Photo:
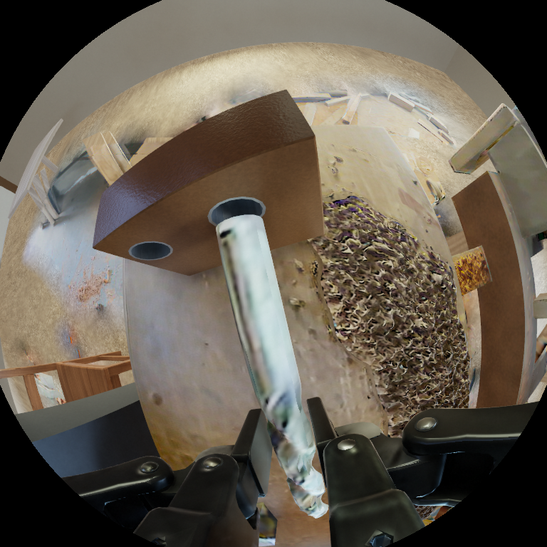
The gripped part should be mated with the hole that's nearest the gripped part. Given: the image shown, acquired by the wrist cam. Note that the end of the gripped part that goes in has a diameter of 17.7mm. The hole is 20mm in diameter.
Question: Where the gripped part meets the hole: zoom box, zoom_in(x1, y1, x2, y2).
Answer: zoom_in(160, 130, 400, 370)
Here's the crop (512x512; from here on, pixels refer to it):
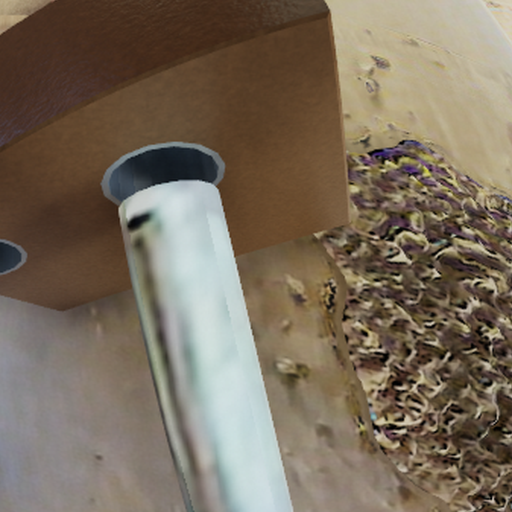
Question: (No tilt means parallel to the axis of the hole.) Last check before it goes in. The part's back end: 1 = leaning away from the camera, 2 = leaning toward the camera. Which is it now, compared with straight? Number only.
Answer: 1
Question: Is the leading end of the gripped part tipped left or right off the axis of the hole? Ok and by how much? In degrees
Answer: left, 2°
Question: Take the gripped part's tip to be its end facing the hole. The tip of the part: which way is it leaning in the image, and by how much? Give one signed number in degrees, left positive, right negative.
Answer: 2°
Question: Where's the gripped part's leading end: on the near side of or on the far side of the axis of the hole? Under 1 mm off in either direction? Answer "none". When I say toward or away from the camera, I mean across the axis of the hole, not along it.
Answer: none
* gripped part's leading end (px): [168, 202]
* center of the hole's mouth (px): [163, 179]
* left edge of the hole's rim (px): [108, 190]
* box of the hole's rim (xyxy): [107, 146, 218, 207]
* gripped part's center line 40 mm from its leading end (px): [219, 429]
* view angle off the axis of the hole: 59°
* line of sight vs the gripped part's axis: 70°
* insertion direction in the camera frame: [-0.21, -0.95, 0.22]
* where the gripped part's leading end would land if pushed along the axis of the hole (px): [164, 178]
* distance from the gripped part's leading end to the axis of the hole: 0 mm
